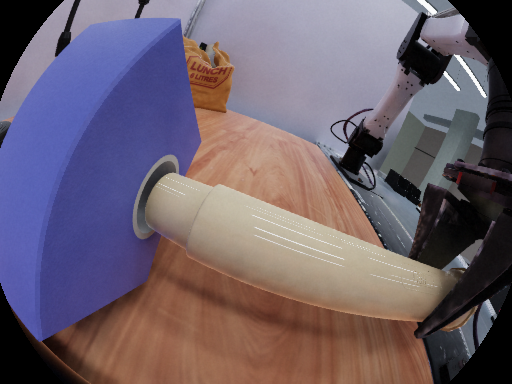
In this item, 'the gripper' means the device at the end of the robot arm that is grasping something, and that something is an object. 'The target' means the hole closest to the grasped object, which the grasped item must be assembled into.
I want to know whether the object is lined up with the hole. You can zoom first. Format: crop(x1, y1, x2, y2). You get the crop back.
crop(50, 70, 340, 360)
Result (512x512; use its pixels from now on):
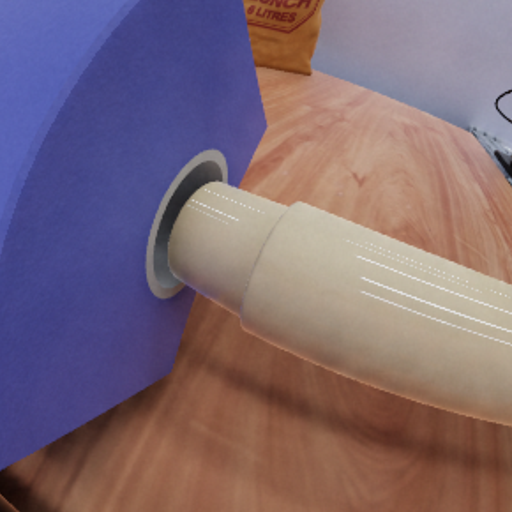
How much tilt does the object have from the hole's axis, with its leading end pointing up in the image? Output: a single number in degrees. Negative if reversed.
+3
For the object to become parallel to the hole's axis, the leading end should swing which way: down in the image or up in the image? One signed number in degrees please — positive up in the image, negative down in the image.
-3
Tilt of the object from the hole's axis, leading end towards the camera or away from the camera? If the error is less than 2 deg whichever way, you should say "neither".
away
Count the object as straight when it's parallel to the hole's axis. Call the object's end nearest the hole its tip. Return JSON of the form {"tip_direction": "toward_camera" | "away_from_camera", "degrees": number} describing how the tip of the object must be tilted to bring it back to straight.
{"tip_direction": "toward_camera", "degrees": 5}
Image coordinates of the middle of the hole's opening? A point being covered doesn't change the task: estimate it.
[191, 225]
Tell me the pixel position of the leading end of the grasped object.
[197, 229]
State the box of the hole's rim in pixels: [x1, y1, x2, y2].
[153, 160, 222, 288]
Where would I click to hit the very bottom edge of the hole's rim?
[168, 288]
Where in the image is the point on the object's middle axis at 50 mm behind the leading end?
[395, 317]
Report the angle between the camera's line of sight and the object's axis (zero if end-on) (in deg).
63 deg
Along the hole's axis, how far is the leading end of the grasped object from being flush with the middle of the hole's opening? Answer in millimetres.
1.8 mm
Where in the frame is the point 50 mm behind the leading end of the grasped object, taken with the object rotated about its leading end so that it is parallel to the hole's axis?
[395, 305]
